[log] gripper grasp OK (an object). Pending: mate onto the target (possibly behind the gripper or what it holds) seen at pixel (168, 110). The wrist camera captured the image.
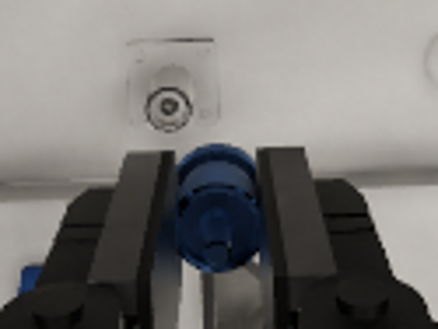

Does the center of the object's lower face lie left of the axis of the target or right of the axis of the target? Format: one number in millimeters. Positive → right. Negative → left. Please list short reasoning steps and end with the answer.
Leading end at [217, 186], target at [168, 110]
Gap along the axis ≈ 24.6 mm
Pushed straight on, it lands at [218, 131]
Its miss has a component of 51.6 px right
Scale that way ≈ 5.56 px/mm
Offset = 51.6 / 5.56 = 9.3 mm
Answer: 9.3

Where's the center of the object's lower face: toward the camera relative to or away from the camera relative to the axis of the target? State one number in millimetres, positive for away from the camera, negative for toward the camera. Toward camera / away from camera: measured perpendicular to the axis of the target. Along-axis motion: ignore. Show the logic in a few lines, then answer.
Leading end at [217, 186], target at [168, 110]
Gap along the axis ≈ 24.6 mm
Pushed straight on, it lands at [218, 131]
Its miss has a component of 16.5 px away from the camera
Scale that way ≈ 5.3 px/mm
Offset = 16.5 / 5.3 = 3.1 mm
Answer: 3.1

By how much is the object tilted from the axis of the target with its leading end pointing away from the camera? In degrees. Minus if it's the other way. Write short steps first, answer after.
Leading end at [217, 186]
20 mm back along its center line: [216, 246]
If it were straight, that would be at [217, 247]
The difference has a component of 0.5 px toward the camera
At about 7.03 px/mm, that's 0.5 / 7.03 = 0.1 mm
Its tail end leans asin(0.1 / 20) = 0° that way
Answer: 0
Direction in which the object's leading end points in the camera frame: [0.00, -0.19, 0.98]
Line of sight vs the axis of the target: 19°
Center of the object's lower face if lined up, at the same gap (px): [159, 161]
